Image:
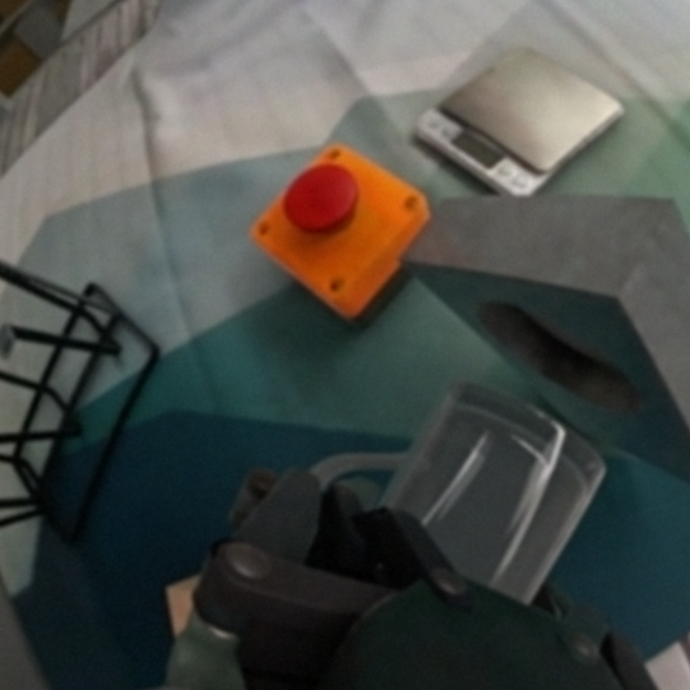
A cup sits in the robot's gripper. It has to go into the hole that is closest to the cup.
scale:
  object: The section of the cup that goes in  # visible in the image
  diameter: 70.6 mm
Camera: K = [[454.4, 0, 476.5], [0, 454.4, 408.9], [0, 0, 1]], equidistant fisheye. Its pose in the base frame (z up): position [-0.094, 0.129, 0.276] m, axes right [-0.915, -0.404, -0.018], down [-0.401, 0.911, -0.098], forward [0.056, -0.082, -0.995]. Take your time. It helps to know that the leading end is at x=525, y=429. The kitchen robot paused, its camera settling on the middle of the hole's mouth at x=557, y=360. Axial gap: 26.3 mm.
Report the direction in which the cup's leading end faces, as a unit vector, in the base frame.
[-0.11, -0.98, -0.14]

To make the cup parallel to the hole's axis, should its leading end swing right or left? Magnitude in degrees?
right, 2.7°

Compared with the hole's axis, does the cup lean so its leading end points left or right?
left

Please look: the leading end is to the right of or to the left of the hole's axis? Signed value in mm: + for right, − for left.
3.7

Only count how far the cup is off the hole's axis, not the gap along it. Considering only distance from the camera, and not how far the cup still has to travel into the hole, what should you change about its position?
Move it closer to the camera

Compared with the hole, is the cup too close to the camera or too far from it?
Too far

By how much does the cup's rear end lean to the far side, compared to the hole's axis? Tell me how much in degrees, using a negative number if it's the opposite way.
-7.7

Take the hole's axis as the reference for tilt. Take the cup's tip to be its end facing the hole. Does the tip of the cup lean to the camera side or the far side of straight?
It leans to the far side, by 7.7°.

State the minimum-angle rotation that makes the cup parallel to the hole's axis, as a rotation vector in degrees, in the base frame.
[-8, 1, -2]

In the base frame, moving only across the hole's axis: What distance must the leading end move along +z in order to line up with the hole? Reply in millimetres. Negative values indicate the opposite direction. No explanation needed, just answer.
15.3
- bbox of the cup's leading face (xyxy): [449, 378, 606, 473]
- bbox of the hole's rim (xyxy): [475, 300, 642, 413]
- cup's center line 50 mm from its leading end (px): x=461, y=540
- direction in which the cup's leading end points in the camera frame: [0.50, -0.84, 0.21]
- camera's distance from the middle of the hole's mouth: 16.9 cm
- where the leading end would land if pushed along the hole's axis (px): x=560, y=374
